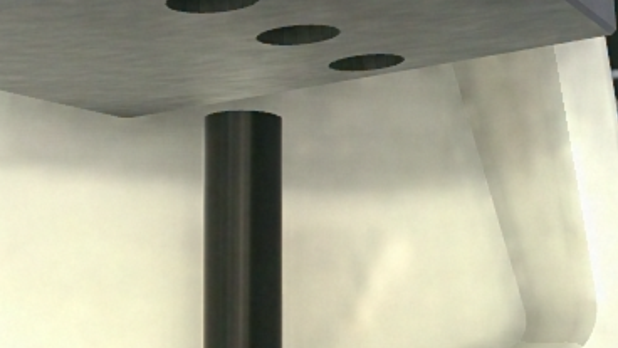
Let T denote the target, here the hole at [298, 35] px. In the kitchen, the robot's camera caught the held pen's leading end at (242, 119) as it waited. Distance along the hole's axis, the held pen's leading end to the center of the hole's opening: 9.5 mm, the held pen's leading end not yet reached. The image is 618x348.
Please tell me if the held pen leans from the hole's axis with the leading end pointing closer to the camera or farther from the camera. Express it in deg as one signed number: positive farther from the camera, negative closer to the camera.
2
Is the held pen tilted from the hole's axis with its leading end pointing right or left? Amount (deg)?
4° right
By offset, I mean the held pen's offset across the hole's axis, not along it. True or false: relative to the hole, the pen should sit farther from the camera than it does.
True
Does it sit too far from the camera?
No.
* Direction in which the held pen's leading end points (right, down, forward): [0.00, -1.00, 0.07]
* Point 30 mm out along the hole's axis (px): (318, 295)
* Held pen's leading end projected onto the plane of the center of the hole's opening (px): (236, 36)
